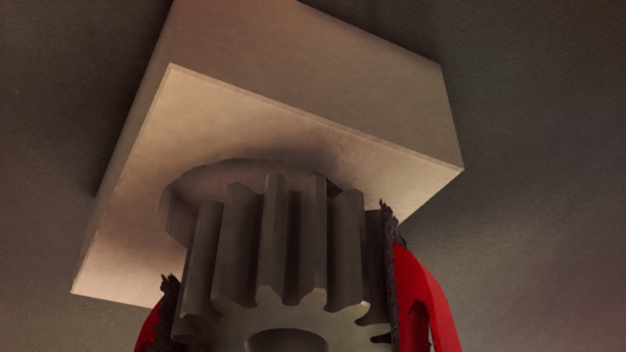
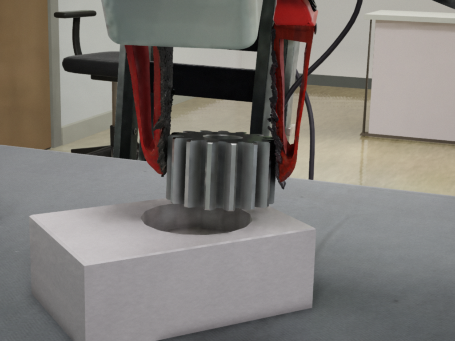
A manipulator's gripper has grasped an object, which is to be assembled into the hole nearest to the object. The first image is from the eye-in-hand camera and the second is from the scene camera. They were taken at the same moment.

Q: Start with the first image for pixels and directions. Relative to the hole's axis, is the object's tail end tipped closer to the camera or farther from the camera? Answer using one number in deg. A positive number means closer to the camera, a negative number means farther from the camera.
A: 4.7
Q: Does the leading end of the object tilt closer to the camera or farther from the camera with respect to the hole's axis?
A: Farther
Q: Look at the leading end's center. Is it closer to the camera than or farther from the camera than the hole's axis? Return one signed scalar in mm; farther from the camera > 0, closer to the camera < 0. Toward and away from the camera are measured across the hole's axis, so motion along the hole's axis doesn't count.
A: -4.4
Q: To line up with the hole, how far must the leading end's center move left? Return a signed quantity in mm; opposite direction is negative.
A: 8.1
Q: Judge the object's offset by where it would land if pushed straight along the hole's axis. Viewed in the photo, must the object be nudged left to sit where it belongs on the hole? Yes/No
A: Yes
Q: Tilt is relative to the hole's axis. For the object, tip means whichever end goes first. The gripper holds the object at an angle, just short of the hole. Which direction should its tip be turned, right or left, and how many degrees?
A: Left, 2.1 degrees
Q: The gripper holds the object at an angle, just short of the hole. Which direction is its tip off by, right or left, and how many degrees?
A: Right, 2.1 degrees
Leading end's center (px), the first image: (291, 238)
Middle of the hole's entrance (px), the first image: (256, 219)
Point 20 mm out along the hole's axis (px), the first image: (251, 299)
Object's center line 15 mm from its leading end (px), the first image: (289, 299)
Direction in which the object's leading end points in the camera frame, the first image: [0.01, -0.73, 0.68]
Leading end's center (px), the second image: (220, 200)
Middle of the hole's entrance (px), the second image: (196, 217)
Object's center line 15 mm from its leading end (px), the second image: (221, 162)
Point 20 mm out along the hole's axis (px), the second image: (197, 168)
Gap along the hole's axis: 7.7 mm
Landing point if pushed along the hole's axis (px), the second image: (219, 218)
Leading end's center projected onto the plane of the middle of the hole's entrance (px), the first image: (292, 209)
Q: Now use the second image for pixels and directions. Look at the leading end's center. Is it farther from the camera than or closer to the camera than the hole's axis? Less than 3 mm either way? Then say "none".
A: none
